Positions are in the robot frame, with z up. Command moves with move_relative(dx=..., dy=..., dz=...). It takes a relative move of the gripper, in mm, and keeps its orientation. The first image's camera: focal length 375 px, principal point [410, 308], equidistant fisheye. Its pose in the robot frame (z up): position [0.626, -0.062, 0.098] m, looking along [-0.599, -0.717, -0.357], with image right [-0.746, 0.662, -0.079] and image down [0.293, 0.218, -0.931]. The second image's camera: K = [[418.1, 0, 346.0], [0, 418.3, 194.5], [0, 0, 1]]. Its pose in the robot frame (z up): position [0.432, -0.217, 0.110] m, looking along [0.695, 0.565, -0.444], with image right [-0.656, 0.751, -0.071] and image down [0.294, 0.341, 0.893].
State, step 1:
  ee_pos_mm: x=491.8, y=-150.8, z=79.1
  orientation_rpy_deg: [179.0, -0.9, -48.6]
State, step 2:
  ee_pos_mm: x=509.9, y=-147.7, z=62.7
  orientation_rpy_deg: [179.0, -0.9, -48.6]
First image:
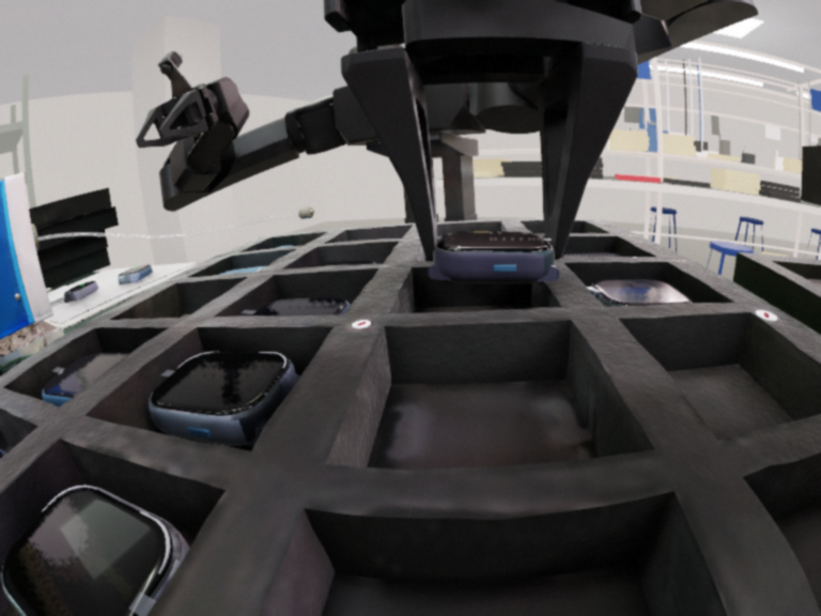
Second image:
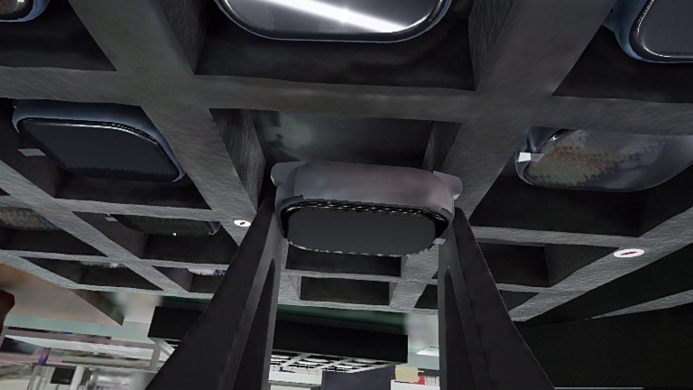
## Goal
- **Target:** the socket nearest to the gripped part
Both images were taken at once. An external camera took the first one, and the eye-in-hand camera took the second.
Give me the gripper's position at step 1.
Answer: x=491.8, y=-150.8, z=79.1
